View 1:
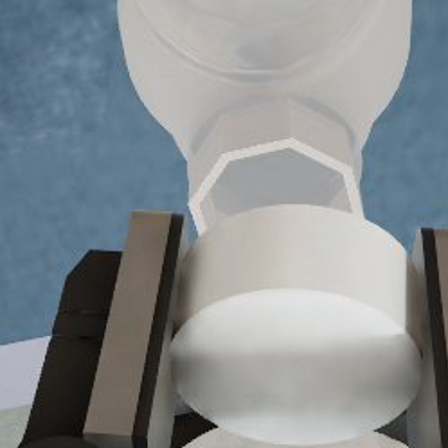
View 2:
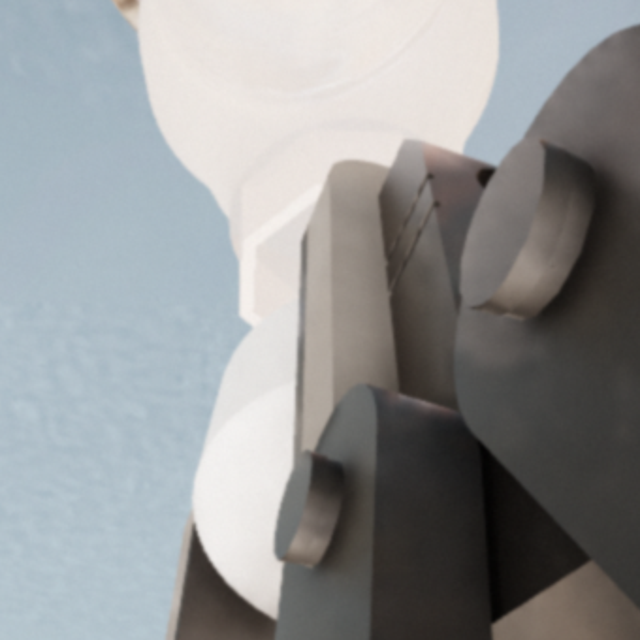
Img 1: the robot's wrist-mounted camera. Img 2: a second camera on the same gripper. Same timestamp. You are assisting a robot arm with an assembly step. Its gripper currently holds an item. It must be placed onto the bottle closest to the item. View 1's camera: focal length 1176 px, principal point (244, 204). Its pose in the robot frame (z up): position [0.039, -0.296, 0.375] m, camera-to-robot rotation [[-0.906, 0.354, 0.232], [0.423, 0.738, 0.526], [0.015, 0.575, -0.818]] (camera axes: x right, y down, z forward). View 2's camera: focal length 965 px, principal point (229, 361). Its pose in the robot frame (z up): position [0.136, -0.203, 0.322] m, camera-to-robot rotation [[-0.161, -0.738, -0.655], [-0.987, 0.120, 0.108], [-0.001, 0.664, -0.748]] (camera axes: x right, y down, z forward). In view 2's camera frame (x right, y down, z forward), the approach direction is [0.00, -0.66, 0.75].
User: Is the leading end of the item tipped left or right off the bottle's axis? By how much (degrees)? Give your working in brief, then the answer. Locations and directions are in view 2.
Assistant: Leading end at (381, 424)
10 mm back along its center line: (378, 498)
If it were straight, that would be at (395, 509)
The difference has a component of 14.5 px left
At about 12.07 px/mm, that's 14.5 / 12.07 = 1.2 mm
Its tail end leans asin(1.2 / 10) = 7° that way, so its leading end points right
Answer: right, 7°

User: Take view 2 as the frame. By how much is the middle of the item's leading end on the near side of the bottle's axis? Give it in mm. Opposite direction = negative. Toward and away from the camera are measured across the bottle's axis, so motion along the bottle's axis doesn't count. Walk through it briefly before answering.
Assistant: View 2: leading end at (381, 424), bottle at (352, 281)
View 1: leading end at (298, 288), bottle at (277, 213)
Let g be the gap along the axis, d the offset away from view 2's camera, and s the offset to the right in view 2
s ≈ 0.6 mm
In view 2 it looks 13.4 mm out along the axis: 0.61 g + 0.79 d = 13.4
In view 1 it looks 9.6 mm out along the axis: 0.58 g - 0.33 d - 0.74 s = 9.6
Solving: g = 18.7 mm, d = 2.5 mm
Answer: -2.5

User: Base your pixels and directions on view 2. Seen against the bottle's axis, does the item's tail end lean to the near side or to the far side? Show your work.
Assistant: If it were straight, the item would be seen about 46° from end-on
It's seen about 38° from end-on
Its tail end leans 46 - 38 = 8° to the near side, so its leading end points to the far side
Answer: near side

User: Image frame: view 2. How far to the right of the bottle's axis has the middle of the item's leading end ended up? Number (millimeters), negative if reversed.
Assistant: 0.6
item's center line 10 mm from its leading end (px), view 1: (295, 351)
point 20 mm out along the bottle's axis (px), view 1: (283, 305)
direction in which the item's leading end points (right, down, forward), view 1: [0.07, -0.71, 0.70]
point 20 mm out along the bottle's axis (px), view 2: (373, 416)
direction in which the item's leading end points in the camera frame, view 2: [0.15, -0.56, 0.82]
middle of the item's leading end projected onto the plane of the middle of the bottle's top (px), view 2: (360, 299)
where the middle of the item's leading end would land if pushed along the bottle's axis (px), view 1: (291, 203)

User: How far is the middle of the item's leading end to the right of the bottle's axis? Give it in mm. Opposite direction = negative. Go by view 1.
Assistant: 2.0

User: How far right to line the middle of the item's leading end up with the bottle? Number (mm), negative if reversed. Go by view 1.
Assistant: -2.0
